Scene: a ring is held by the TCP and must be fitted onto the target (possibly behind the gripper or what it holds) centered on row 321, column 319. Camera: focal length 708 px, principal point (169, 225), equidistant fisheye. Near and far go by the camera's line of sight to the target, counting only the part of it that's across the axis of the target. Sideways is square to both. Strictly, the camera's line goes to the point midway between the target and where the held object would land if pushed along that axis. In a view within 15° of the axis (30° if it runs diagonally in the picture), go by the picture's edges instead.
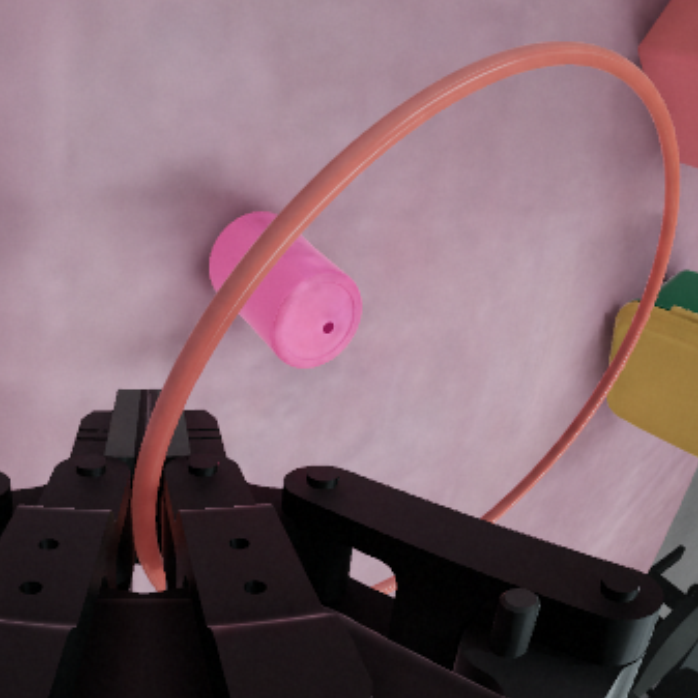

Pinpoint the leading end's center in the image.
(462, 388)

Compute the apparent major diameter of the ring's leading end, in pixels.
701 px

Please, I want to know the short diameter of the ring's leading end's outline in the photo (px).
364 px

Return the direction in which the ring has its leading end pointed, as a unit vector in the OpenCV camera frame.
[-0.39, -0.45, 0.80]

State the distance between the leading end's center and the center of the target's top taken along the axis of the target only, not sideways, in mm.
49 mm

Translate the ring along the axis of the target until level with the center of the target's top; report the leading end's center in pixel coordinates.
(336, 298)

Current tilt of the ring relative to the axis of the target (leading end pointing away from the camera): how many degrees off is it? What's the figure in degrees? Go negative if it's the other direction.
-9

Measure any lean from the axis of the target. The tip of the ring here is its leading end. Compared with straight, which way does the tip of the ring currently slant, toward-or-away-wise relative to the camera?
Toward the camera

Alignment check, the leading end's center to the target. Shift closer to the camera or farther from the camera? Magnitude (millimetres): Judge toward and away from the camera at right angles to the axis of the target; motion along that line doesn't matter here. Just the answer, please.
0 mm

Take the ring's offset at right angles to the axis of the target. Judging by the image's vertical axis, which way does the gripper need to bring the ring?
Down

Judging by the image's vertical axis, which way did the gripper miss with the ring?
Up

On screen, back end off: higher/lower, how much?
Lower, 6°

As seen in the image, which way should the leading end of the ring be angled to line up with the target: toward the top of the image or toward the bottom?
bottom

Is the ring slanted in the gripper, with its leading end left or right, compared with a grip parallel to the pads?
left
